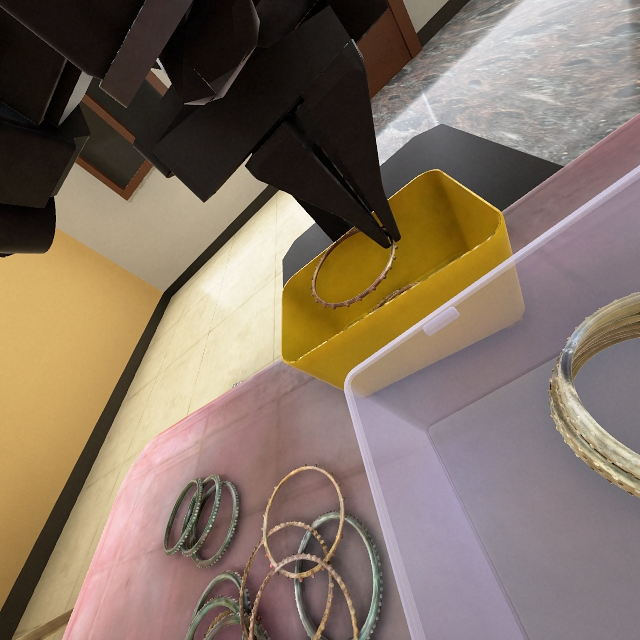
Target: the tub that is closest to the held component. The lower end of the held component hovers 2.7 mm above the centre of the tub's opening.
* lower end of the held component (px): (351, 266)
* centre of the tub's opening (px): (359, 264)
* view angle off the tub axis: 58 degrees
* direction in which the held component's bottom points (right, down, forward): [0.61, 0.47, 0.63]
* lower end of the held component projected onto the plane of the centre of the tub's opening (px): (353, 269)

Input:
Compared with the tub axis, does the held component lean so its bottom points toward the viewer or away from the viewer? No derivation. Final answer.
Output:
away

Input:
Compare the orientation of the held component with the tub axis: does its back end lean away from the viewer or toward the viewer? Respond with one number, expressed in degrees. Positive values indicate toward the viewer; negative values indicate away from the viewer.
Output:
5
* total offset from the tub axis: 0.43 cm
